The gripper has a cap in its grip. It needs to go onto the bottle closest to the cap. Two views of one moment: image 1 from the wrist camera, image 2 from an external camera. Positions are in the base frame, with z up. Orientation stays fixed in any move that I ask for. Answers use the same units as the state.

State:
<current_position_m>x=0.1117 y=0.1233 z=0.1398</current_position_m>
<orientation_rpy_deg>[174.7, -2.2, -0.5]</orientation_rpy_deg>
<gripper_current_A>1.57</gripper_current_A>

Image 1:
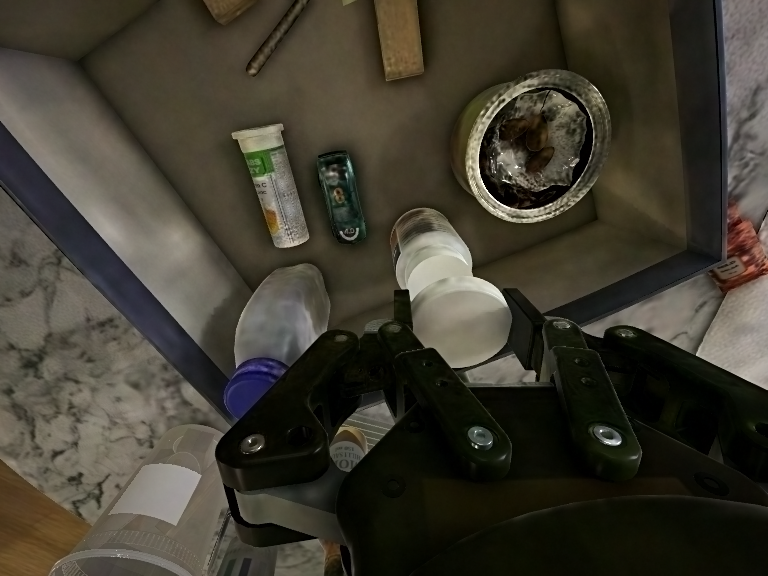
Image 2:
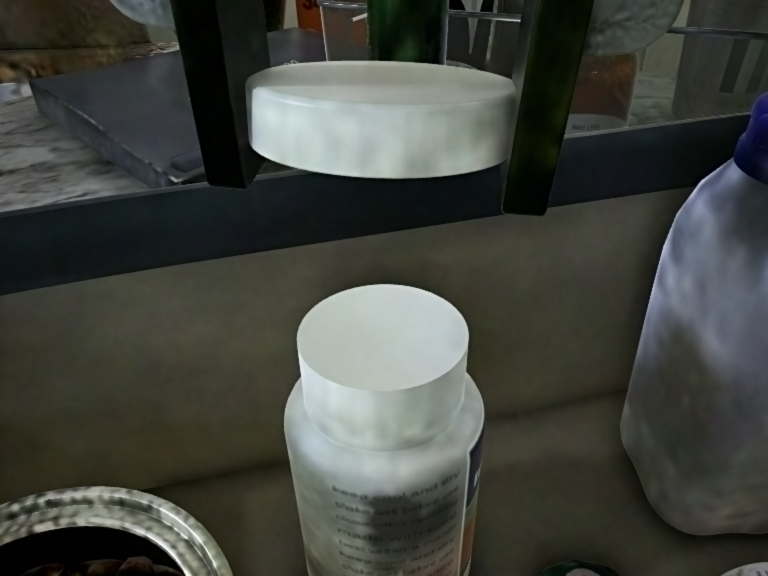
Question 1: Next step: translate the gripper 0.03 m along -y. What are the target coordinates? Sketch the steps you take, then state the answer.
Now at x=0.1117 y=0.1233 z=0.1398
Move by x=0.0000 y=-0.0300 z=0.0000
x: 0.1117 + 0.0000 = 0.1117
y: 0.1233 - 0.0300 = 0.0933
z: 0.1398 + 0.0000 = 0.1398
Final answer: x=0.1117 y=0.0933 z=0.1398

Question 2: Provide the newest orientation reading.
[174.7, -2.2, -0.5]
